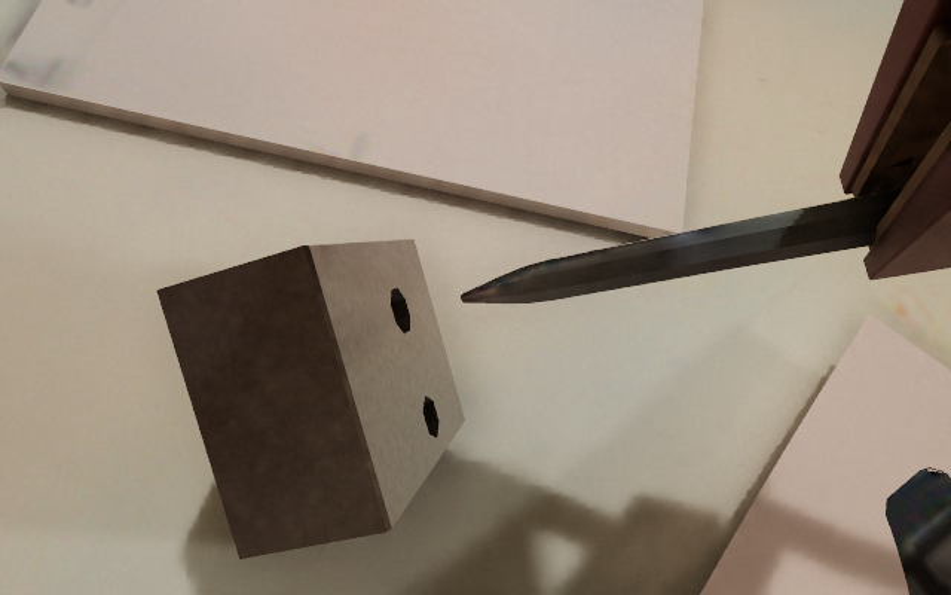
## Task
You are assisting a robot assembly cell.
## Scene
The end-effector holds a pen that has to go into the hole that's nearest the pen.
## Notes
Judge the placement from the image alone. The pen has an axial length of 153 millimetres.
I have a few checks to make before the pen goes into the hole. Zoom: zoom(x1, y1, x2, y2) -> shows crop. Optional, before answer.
zoom(350, 170, 640, 460)
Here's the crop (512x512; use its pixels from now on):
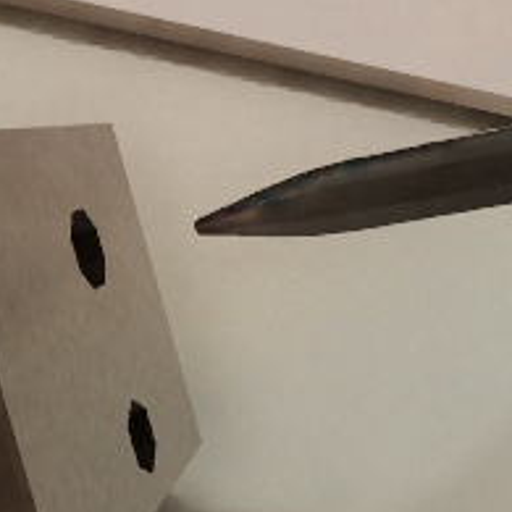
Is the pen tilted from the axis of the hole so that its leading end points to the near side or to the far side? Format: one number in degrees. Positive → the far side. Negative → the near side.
10
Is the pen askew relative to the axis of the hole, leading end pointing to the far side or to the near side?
far side
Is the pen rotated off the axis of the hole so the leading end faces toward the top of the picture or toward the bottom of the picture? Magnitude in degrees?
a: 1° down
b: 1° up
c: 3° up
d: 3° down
c
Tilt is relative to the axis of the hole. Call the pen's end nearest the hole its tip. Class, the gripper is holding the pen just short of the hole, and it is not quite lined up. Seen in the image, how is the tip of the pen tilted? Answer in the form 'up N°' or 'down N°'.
up 3°
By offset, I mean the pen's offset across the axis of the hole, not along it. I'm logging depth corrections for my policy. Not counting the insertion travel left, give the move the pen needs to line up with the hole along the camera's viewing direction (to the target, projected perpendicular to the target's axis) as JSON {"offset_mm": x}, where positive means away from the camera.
{"offset_mm": -3}
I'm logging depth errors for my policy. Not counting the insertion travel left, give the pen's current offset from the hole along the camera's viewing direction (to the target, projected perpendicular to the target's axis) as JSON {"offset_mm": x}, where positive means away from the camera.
{"offset_mm": 3}
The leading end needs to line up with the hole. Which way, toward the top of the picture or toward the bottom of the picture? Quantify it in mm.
up, 1 mm
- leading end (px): (195, 227)
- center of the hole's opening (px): (88, 248)
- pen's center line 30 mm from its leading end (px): (471, 170)
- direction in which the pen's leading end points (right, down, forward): [-0.90, 0.19, 0.39]
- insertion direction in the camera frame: [-0.94, 0.25, 0.21]
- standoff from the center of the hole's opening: 11 mm
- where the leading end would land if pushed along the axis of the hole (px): (98, 253)
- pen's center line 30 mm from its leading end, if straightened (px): (471, 154)
